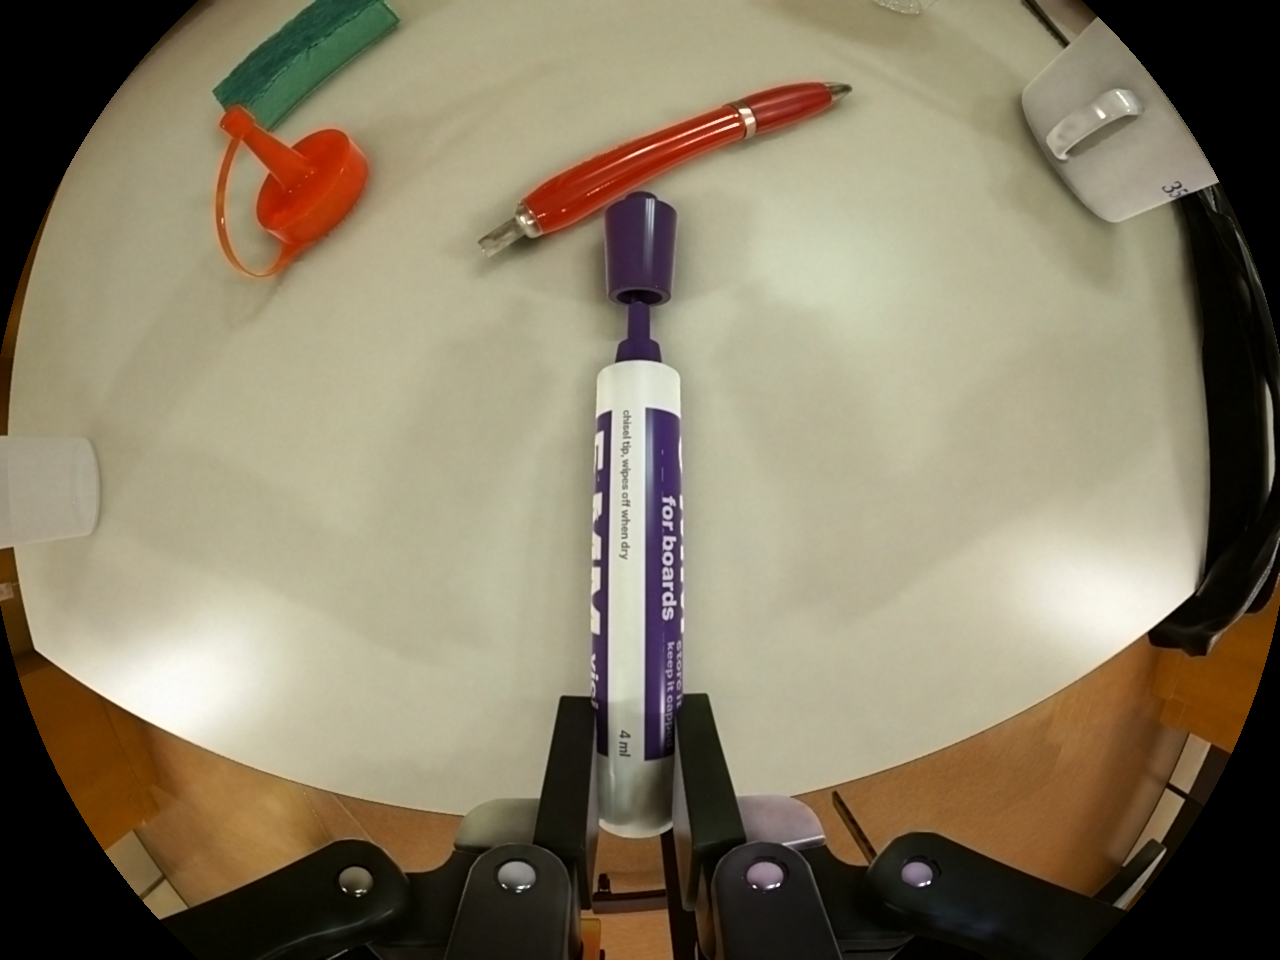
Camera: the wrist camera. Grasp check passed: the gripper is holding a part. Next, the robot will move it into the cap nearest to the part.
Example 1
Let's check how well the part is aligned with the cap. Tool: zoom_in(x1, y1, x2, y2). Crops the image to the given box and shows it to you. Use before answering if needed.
zoom_in(540, 230, 760, 450)
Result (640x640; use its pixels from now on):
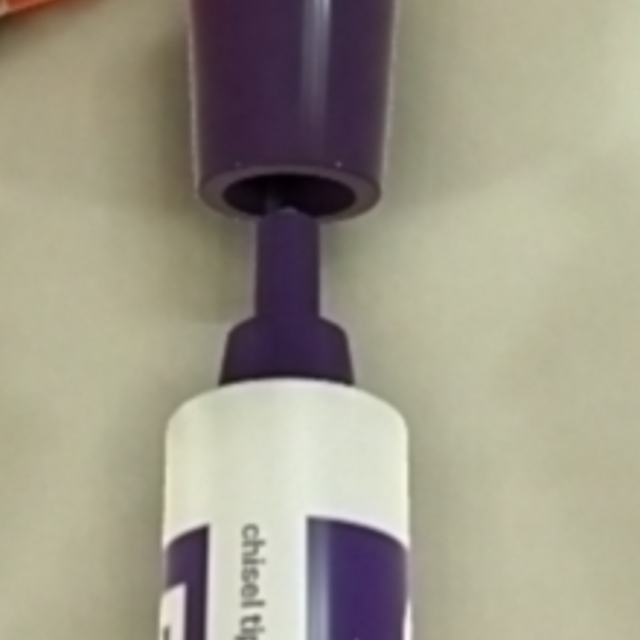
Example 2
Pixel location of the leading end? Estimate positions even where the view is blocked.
(288, 207)
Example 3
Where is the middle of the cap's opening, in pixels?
(289, 197)
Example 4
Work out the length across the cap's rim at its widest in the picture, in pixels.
135
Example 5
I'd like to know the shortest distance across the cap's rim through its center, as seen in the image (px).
47
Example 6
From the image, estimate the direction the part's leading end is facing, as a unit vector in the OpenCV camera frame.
[0.00, -0.98, 0.19]
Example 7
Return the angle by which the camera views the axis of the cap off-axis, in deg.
69
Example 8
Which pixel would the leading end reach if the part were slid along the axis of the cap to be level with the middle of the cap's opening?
(288, 162)
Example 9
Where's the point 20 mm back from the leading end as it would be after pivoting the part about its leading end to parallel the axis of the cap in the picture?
(283, 459)
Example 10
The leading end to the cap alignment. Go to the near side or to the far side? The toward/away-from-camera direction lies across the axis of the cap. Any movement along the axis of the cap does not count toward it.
far side
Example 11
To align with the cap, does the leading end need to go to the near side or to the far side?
far side
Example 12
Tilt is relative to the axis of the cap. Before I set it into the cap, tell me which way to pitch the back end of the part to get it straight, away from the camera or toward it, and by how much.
Away from the camera by 14°
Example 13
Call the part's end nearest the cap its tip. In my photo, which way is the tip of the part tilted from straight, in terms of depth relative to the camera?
Away from the camera
